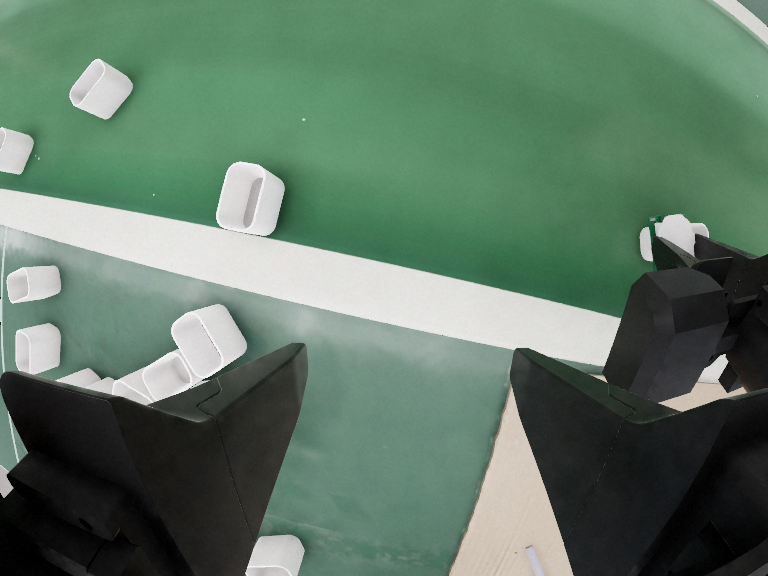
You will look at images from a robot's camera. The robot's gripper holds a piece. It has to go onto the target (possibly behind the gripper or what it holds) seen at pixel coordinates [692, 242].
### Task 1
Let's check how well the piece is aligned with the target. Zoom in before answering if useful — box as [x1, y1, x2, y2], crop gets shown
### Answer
[560, 130, 740, 310]
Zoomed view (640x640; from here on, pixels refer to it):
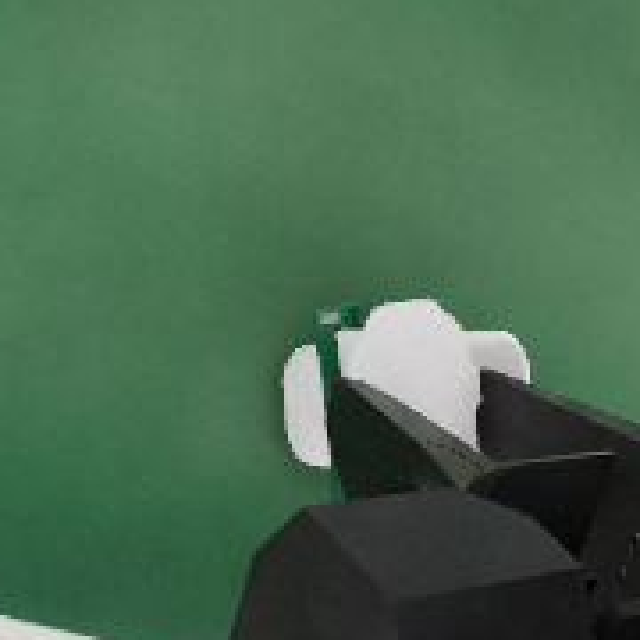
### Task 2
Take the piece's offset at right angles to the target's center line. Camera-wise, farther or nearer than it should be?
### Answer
Nearer
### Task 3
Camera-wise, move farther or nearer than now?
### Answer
Farther
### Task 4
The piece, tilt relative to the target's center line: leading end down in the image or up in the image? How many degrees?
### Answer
0.8° up
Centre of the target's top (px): (470, 399)
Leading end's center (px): (388, 400)
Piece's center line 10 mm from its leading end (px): (421, 400)
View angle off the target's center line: 45.7°
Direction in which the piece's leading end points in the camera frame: [0.01, -0.09, 1.00]
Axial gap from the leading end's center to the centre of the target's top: 3.6 mm
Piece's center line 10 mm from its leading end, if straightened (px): (420, 399)
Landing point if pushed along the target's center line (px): (376, 401)
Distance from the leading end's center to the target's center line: 28.5 mm
